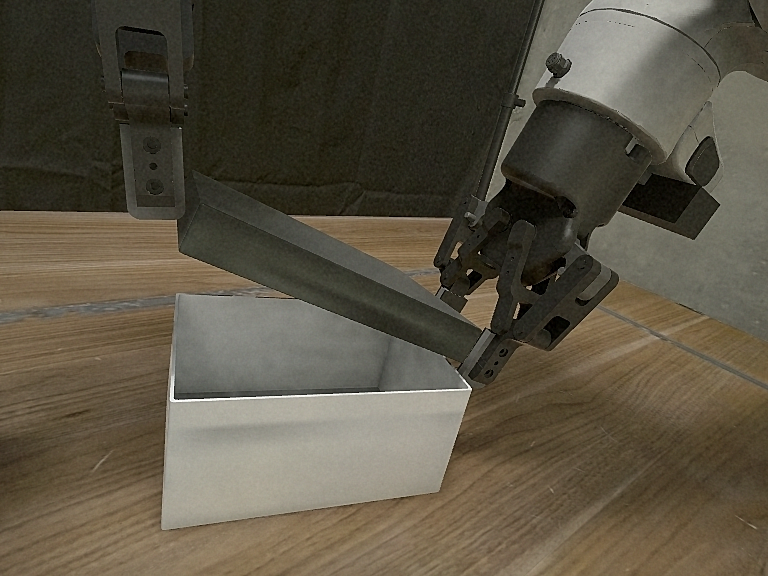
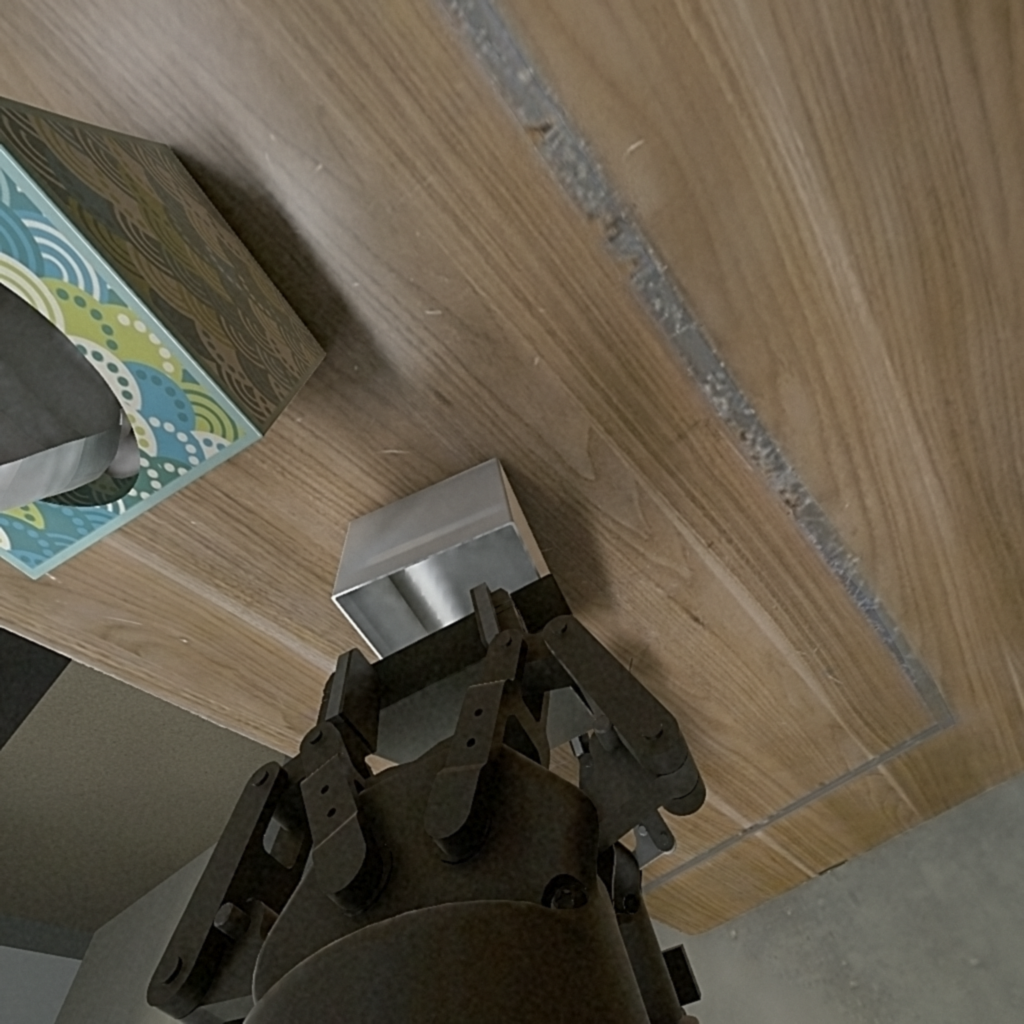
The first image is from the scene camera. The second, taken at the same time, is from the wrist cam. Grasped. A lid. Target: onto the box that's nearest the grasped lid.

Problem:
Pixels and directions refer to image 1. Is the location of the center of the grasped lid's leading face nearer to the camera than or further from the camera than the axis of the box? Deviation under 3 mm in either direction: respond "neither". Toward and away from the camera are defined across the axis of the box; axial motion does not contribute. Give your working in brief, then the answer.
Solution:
Image 1: leading end at (315, 280), box at (317, 338)
Image 2: leading end at (495, 685), box at (479, 651)
Let g be the gap along the axis, d the offset away from image 1's camera, and s the offset to the right in image 1
s ≈ -7.3 mm
In image 1 it looks 33.2 mm out along the axis: 0.87 g + 0.49 d + 0.01 s = 33.2
In image 2 it looks 6.6 mm across the axis (right is positive): 1.0 d + 0.02 s = 6.6
Solving: g = 34.4 mm, d = 6.7 mm
So: further

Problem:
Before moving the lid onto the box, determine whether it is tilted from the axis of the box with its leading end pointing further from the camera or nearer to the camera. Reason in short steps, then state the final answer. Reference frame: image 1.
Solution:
If it were straight, the lid would be seen about 67° from end-on
It's seen about 80° from end-on
Its tail end leans 80 - 67 = 13° further from the camera, so its leading end points nearer to the camera
So: nearer

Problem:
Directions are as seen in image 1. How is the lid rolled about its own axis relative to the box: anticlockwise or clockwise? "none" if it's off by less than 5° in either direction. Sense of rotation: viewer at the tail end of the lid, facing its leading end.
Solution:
none

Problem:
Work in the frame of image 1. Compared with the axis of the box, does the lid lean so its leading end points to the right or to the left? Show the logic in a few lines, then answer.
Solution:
Leading end at (315, 280)
20 mm back along its center line: (331, 250)
If it were straight, that would be at (321, 248)
The difference has a component of 10.0 px to the right
At about 1.76 px/mm, that's 10.0 / 1.76 = 5.7 mm
Its tail end leans asin(5.7 / 20) = 17° that way, so its leading end points to the left
So: left
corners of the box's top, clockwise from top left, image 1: (175, 292), (401, 302), (473, 390), (169, 402)
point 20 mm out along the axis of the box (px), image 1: (323, 309)
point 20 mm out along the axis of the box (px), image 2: (482, 676)
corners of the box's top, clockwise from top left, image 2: (329, 597), (514, 519), (598, 694), (453, 750)
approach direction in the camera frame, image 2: [-0.14, -0.50, 0.85]
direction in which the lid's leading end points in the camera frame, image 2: [-0.35, -0.69, 0.63]
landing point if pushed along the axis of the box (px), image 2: (489, 641)
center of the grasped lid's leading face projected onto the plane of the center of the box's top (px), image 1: (306, 331)

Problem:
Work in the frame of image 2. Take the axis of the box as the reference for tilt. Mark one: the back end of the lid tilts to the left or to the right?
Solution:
right

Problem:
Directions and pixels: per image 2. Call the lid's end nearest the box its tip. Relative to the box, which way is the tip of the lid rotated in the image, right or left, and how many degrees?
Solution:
Left, 11 degrees

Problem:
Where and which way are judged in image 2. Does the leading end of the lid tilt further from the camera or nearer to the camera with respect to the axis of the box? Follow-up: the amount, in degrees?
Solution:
nearer, 17°

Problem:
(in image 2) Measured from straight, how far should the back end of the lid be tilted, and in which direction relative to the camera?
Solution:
17°, toward the camera
